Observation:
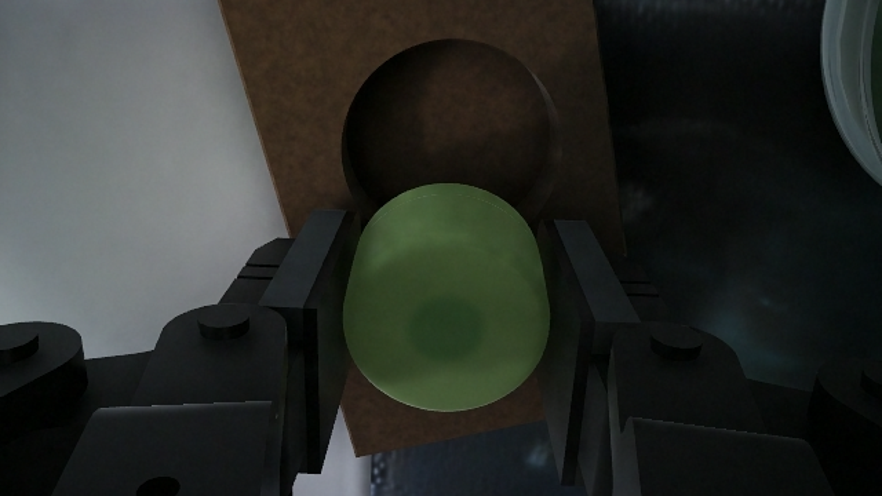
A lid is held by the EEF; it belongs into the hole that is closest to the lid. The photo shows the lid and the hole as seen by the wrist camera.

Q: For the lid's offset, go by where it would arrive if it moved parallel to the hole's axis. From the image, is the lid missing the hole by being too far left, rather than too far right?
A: Yes

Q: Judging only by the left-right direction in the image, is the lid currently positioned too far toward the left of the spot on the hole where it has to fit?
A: Yes

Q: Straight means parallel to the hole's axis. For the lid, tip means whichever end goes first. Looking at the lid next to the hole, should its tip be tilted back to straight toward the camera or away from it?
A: Its tip should be tilted back away from the camera.

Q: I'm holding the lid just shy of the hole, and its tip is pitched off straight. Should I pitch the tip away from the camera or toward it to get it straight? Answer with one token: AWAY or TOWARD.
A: AWAY

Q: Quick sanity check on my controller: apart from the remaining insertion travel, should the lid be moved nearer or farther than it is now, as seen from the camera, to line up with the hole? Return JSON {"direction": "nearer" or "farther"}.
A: {"direction": "nearer"}

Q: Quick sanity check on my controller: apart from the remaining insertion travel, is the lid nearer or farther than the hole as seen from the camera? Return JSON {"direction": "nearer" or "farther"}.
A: {"direction": "farther"}

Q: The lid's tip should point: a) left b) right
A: a

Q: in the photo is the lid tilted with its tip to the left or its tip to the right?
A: right
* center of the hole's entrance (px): [452, 153]
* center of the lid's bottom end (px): [447, 270]
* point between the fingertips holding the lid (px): [446, 290]
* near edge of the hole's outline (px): [433, 40]

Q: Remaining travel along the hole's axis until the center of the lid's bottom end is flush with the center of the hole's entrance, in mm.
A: Can't tell exactly when looking along the axis: probably 0 to 10 mm. A look from the side would help.
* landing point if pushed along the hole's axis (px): [445, 257]
